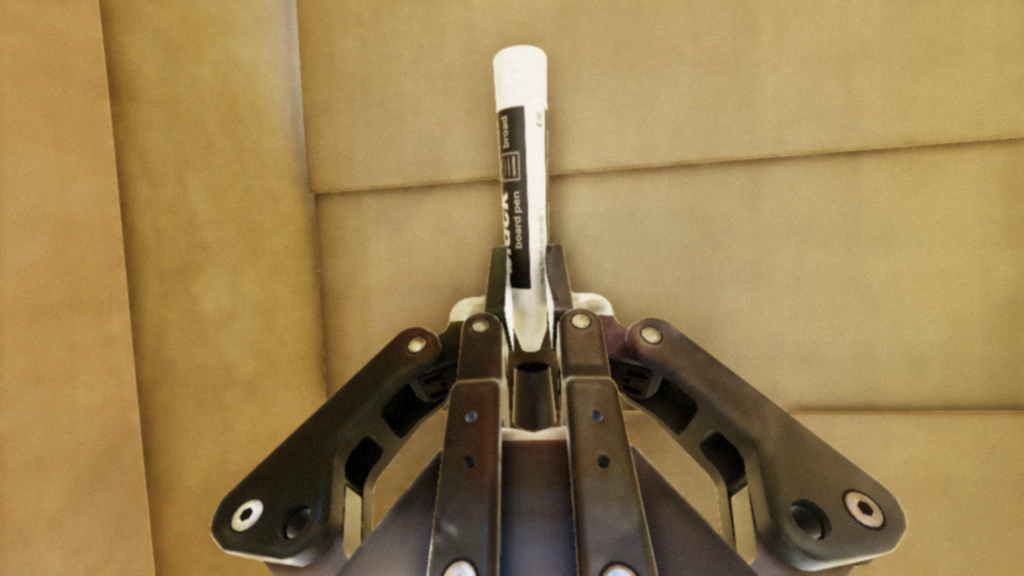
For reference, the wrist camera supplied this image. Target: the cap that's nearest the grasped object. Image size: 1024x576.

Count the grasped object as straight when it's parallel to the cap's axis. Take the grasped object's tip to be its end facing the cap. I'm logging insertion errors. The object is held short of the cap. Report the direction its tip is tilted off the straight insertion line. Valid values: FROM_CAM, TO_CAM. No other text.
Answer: FROM_CAM

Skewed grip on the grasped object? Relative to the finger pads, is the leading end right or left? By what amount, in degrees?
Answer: Left, 1°

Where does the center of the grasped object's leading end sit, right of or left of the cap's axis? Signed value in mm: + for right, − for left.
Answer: -0.2
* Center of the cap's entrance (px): [532, 367]
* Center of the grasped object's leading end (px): [530, 347]
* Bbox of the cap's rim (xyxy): [515, 363, 549, 372]
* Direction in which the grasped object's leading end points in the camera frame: [0.05, 0.97, 0.25]
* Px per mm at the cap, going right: 2.4
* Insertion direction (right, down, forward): [0.04, 1.00, 0.04]
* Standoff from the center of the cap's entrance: 7.6 mm
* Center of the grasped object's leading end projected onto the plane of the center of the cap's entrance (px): [531, 365]
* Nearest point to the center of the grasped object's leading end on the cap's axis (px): [531, 349]
